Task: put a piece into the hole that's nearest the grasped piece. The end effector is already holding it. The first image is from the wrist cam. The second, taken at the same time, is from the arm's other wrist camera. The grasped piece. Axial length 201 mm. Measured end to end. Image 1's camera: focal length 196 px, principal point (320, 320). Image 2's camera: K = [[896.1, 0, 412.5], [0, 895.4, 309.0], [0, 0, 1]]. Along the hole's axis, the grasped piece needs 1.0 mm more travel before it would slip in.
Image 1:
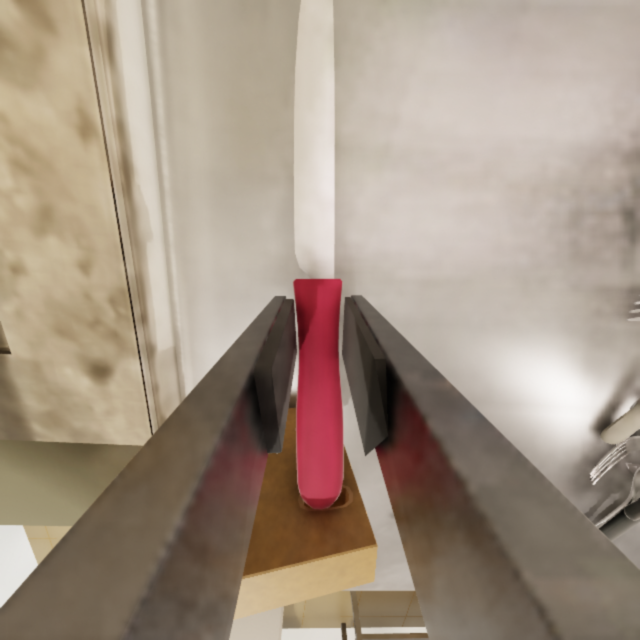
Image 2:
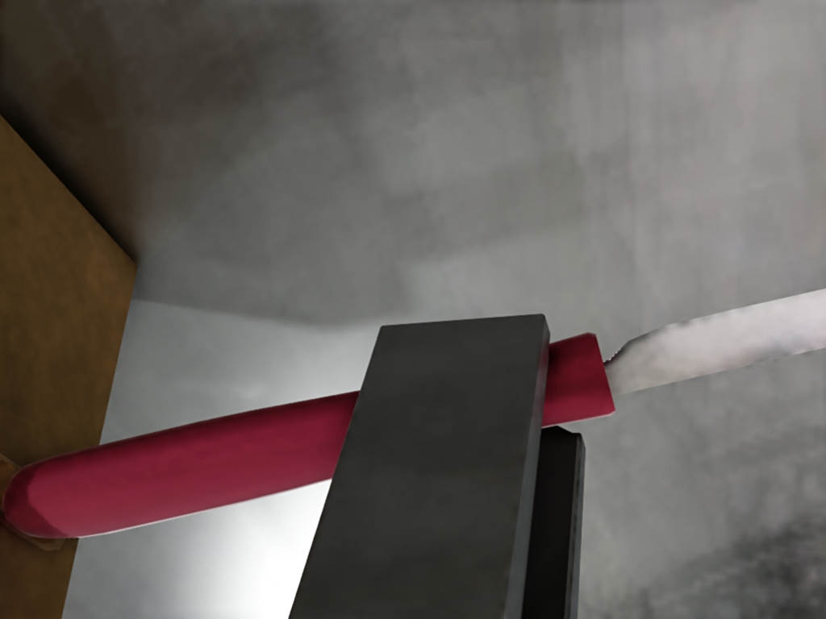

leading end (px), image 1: (320, 504)
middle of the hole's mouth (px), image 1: (325, 496)
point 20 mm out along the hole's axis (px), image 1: (325, 463)
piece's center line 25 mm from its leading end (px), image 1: (320, 456)
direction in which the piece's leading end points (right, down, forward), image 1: [0.01, 0.98, 0.18]
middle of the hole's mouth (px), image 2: (22, 502)
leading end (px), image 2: (11, 512)
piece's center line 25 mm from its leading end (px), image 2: (146, 481)
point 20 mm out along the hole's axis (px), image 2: (124, 485)
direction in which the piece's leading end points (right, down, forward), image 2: [-0.95, 0.24, 0.19]
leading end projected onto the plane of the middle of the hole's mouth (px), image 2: (6, 513)
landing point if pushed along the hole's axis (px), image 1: (320, 505)
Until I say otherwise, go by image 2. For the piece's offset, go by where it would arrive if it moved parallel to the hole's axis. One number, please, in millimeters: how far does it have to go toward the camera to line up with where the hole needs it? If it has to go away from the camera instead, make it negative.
-4 mm
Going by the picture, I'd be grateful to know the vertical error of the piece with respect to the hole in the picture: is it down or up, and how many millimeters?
Down, 1 mm
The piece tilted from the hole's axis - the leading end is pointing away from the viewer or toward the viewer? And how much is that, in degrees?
2.5° toward
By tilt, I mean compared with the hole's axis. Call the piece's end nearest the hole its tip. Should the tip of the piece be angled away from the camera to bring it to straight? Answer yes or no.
yes
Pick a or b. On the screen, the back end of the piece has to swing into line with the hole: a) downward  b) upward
a
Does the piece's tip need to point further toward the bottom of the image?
No
